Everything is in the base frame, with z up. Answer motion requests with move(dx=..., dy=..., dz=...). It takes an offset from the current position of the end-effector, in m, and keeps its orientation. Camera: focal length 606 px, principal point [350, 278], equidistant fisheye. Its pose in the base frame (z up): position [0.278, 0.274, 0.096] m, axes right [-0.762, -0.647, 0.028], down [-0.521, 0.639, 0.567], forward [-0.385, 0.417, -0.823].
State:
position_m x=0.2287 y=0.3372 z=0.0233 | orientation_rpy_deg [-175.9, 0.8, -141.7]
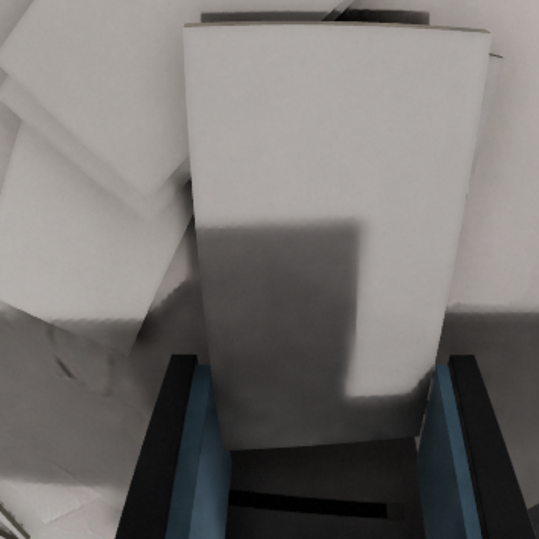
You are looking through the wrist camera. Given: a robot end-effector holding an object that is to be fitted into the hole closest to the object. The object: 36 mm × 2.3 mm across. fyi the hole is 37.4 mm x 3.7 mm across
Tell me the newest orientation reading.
[-175.9, 0.8, -141.7]
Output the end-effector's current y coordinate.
0.3372 m
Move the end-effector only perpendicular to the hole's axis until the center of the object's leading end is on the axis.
move(dx=0.0025, dy=0.0014, dz=0.0042)
